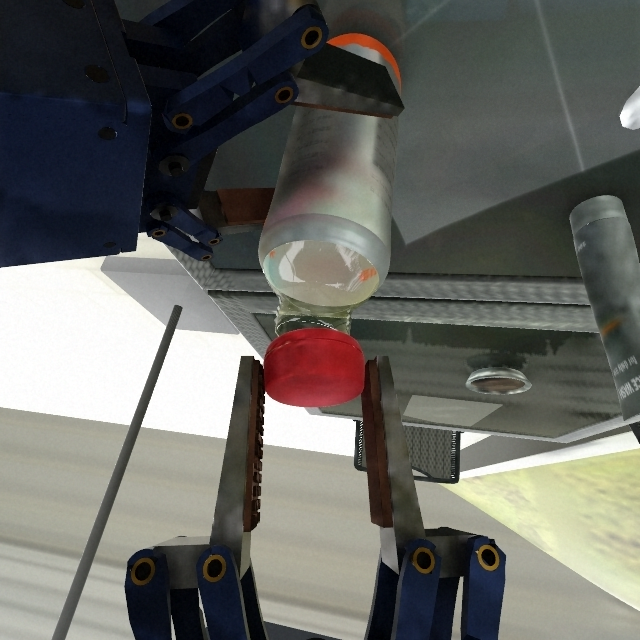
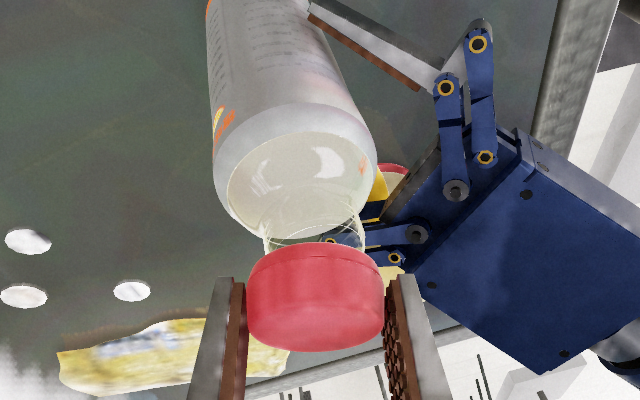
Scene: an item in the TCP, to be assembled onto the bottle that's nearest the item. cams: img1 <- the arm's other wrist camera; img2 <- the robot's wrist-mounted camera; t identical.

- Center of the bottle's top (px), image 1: (310, 336)
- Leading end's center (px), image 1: (313, 350)
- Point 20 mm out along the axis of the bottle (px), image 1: (302, 384)
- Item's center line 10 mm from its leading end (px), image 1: (314, 373)
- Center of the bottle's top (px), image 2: (318, 256)
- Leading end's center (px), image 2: (314, 272)
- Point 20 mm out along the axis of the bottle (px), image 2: (332, 314)
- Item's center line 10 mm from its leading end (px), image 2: (315, 304)
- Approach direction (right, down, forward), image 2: [-0.20, -0.71, 0.68]
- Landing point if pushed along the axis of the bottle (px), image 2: (311, 257)
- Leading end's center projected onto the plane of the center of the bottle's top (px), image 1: (315, 337)

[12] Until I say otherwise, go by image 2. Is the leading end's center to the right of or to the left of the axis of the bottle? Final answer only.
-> Left

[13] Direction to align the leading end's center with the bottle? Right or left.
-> Right

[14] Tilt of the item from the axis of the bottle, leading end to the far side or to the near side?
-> Near side

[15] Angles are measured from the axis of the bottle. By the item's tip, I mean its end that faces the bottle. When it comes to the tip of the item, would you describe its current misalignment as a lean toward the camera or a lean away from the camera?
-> Toward

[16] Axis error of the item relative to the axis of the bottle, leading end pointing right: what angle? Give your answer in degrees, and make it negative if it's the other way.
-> +10.5
